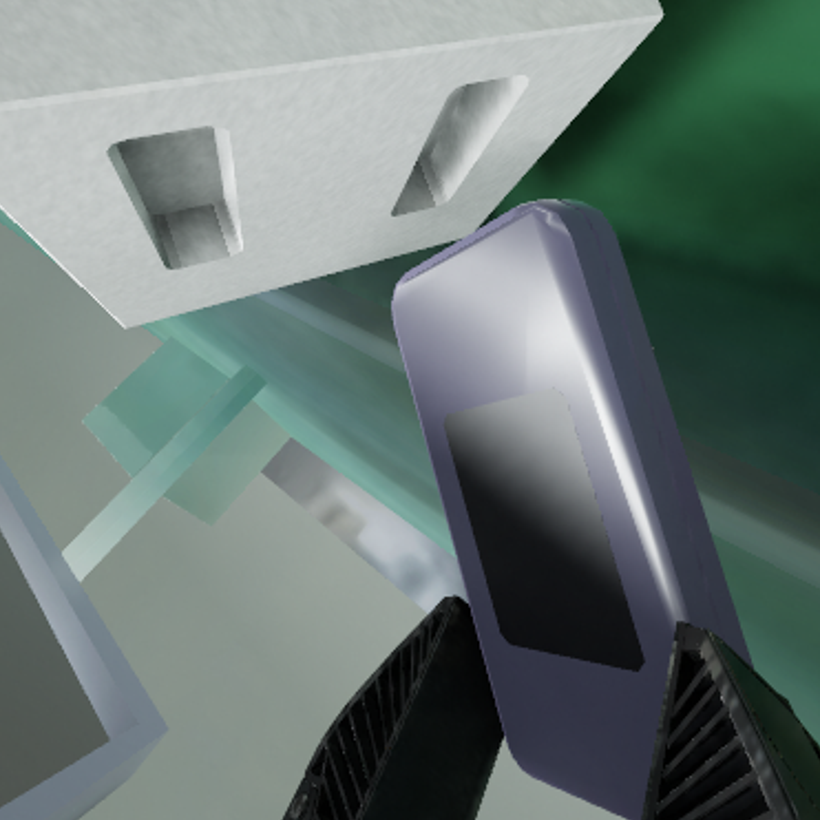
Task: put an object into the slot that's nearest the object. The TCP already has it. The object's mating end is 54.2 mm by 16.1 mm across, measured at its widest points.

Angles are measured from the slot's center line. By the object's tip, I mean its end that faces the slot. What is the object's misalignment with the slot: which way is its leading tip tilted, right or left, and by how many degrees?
Right, 5 degrees
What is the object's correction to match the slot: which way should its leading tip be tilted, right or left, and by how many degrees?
Left, 5 degrees
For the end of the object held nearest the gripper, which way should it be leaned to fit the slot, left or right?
right
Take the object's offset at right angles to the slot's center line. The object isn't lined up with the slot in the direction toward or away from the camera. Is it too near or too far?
Too near
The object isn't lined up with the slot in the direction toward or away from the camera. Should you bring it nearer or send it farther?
Farther
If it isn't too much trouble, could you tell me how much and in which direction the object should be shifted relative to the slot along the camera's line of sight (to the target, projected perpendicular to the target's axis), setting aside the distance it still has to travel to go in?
4 mm away from the camera
